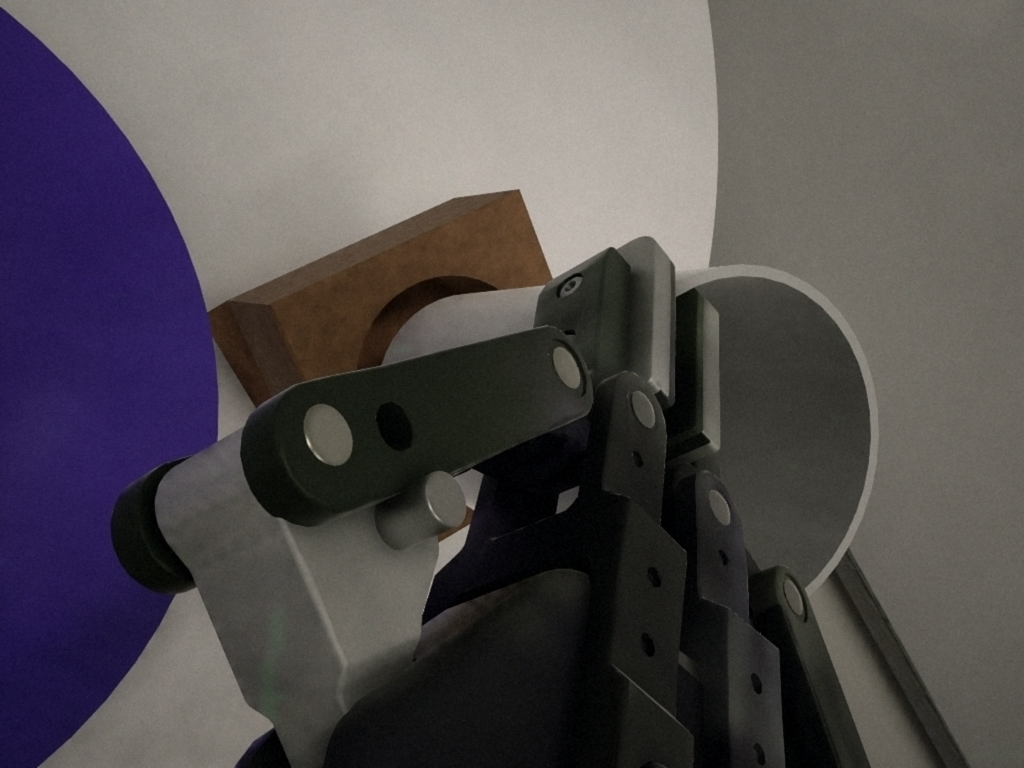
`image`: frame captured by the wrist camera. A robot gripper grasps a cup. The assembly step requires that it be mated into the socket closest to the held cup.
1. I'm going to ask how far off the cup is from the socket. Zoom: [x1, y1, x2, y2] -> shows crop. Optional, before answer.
[200, 150, 810, 760]
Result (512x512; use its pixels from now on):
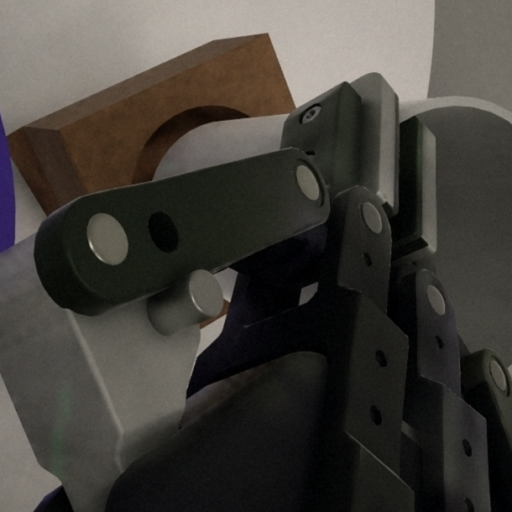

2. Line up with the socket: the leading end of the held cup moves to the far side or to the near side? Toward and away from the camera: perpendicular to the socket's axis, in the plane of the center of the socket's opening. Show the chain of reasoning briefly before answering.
Leading end at [226, 202], socket at [212, 190]
Gap along the axis ≈ 20.2 mm
Pushed straight in, it lands at [200, 196]
Its miss has a component of 9.9 px to the near side
Scale that way ≈ 2.7 px/mm
Offset = 9.9 / 2.7 = 3.7 mm
Answer: Far side

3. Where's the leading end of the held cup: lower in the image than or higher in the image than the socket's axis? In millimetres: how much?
Lower, 2.9 mm
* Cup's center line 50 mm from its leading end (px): [304, 220]
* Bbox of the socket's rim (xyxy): [131, 105, 286, 274]
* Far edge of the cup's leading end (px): [295, 218]
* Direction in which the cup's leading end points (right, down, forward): [-0.46, -0.09, 0.89]
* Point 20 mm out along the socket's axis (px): [237, 196]
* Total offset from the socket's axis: 4.7 mm
